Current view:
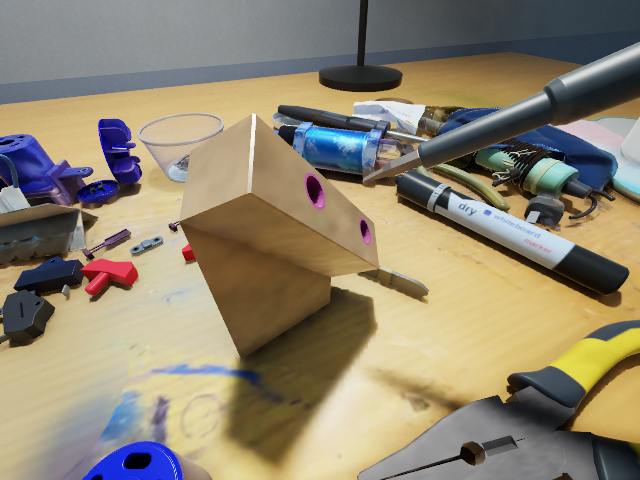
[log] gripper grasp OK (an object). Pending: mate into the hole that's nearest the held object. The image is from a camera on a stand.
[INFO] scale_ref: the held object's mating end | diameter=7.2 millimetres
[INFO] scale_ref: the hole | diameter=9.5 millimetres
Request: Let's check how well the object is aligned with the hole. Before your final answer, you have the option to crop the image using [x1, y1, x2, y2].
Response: [250, 90, 450, 290]
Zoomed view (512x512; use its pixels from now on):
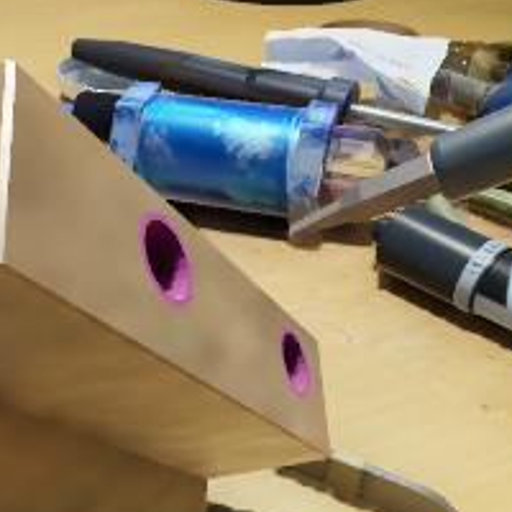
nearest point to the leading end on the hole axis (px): [259, 226]
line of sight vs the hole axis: 63°
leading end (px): [289, 231]
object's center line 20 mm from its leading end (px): [462, 163]
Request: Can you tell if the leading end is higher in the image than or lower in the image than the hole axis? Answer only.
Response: lower
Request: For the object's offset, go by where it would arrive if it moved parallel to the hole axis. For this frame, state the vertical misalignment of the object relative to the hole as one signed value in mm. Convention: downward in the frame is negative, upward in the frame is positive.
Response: -2 mm
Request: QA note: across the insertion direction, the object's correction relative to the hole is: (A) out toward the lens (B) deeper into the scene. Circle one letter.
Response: A
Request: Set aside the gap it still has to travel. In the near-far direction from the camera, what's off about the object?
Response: It's too far from the camera.
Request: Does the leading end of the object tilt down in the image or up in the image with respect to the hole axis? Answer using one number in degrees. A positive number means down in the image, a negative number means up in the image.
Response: 2
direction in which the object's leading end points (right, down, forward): [-0.84, 0.26, 0.48]
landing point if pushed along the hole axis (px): [204, 261]
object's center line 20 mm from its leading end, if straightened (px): [464, 171]
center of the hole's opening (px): [167, 259]
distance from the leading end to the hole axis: 10 mm
